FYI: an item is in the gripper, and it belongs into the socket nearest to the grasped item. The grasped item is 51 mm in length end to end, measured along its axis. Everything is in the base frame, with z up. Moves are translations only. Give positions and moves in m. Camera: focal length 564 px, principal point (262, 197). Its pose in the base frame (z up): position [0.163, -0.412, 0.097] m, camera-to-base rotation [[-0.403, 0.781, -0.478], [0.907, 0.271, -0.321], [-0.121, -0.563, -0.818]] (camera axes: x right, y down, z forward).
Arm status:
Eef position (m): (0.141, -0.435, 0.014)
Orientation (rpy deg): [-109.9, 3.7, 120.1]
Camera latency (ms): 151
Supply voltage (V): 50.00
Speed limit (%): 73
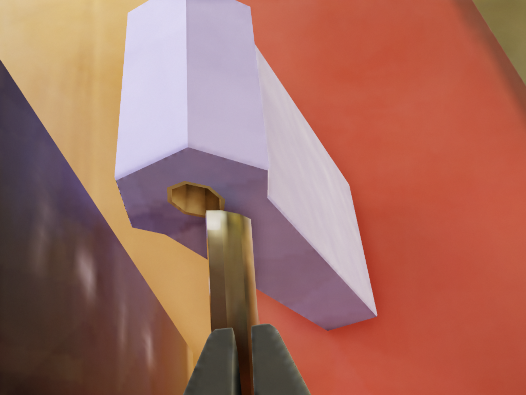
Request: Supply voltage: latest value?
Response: 50.00 V
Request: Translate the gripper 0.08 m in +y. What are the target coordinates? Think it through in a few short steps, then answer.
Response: Now at (0.141, -0.435, 0.014)
Move by (0.000, 0.080, 0.000)
x: 0.141 + 0.000 = 0.141
y: -0.435 + 0.080 = -0.355
z: 0.014 + 0.000 = 0.014
Final answer: (0.141, -0.355, 0.014)
